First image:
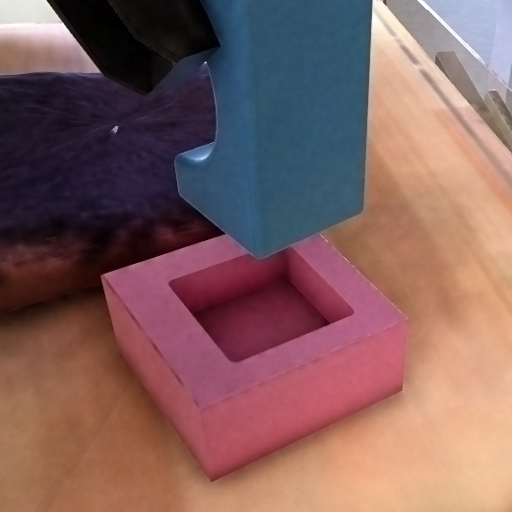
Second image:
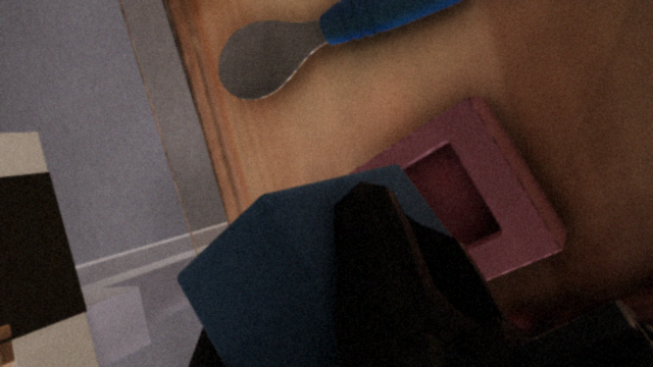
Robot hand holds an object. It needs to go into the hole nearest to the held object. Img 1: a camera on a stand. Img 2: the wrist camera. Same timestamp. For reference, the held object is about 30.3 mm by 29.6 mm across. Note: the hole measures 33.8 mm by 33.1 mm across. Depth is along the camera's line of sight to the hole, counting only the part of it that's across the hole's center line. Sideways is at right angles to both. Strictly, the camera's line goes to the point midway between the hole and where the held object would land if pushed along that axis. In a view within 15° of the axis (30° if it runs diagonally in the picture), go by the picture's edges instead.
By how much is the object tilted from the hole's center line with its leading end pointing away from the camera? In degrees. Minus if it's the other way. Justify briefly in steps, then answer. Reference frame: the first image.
If it were straight, the object would be seen about 56° from end-on
It's seen about 55° from end-on
Its rear end leans 56 - 55 = 1° closer to the camera, so its leading end points farther from the camera
=> 1
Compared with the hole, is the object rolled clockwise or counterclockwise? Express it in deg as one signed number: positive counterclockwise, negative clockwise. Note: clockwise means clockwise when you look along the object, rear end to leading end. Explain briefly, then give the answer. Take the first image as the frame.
Across its leading end, its midline runs from (216, 229) to (323, 183)
Matched to the hole, that would run from (211, 225) to (328, 187)
So it's rolled about 7° counterclockwise
=> 7
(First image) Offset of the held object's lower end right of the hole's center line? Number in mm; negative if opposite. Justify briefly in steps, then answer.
Leading end at (272, 205), hole at (261, 297)
Gap along the axis ≈ 24.3 mm
Pushed straight in, it lands at (277, 289)
Its miss has a component of 16.7 px right
Scale that way ≈ 4.19 px/mm
Offset = 16.7 / 4.19 = 4.0 mm
=> 4.0
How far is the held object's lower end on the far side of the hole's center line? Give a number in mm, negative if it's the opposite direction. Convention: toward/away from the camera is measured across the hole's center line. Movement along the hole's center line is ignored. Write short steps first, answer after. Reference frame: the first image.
The first image: leading end at (272, 205), hole at (261, 297)
The second image: leading end at (391, 234), hole at (430, 209)
Let g be the gap along the axis, d the offset away from the first image's camera, and s the offset to the right in the first image
s ≈ 4.0 mm
In the first image it looks 20.3 mm out along the axis: 0.77 g + 0.64 d - 0.01 s = 20.3
In the second image it looks 0.2 mm across the axis (down is positive): 0.86 d - 0.51 s = 0.2
Solving: g = 24.3 mm, d = 2.6 mm
=> 2.6
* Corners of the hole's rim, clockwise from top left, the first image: (165, 281), (285, 240), (357, 313), (232, 364)
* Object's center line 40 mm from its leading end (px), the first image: (263, 28)
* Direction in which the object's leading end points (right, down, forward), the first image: [-0.10, 0.69, 0.72]
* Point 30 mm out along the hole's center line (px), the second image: (396, 230)
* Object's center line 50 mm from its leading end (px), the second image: (290, 291)
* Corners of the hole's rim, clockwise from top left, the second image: (366, 188), (447, 138), (504, 234), (414, 274)
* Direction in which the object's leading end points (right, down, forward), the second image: [0.51, -0.12, 0.85]
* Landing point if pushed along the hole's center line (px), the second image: (419, 217)
